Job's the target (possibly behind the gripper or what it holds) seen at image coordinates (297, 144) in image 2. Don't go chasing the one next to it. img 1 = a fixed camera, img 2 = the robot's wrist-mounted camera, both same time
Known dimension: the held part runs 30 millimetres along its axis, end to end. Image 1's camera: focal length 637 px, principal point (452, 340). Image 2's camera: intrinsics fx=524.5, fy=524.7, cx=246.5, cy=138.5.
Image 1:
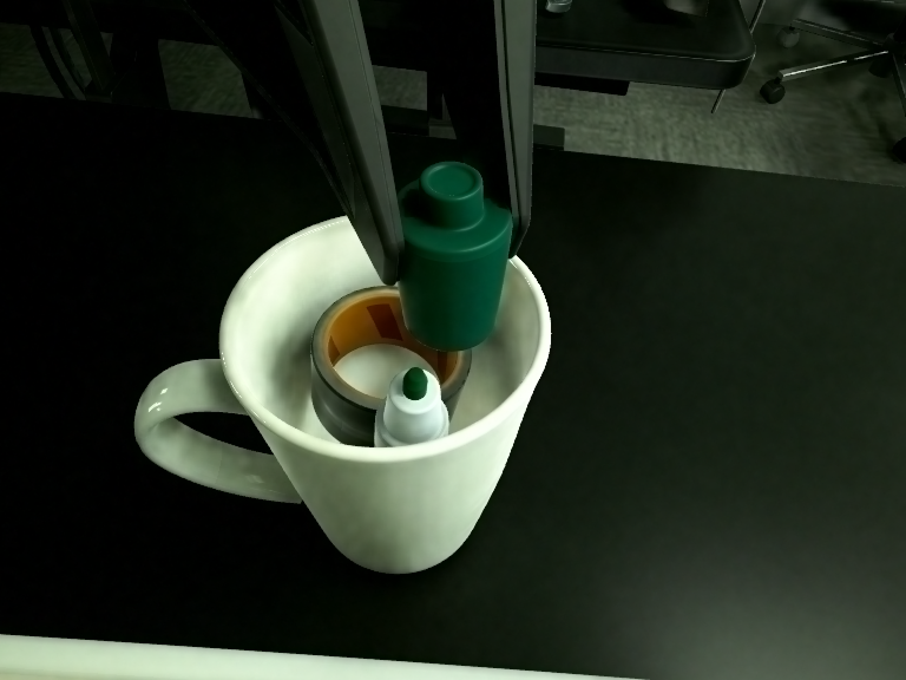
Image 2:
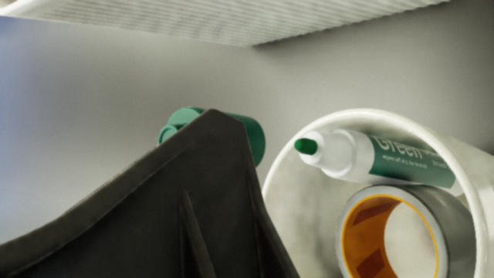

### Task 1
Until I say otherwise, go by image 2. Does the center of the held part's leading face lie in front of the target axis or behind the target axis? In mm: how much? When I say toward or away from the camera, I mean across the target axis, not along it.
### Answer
behind, 6.2 mm

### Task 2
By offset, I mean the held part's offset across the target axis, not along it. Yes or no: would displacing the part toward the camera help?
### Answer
Yes
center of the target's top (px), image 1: (415, 372)
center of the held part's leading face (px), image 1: (449, 316)
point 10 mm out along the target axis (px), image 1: (415, 342)
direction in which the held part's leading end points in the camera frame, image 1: [-0.03, 0.64, 0.77]
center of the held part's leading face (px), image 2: (245, 144)
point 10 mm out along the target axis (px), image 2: (277, 143)
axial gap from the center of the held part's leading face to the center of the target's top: 17.8 mm
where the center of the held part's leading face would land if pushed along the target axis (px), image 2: (282, 146)
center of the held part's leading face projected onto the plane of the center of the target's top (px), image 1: (446, 373)
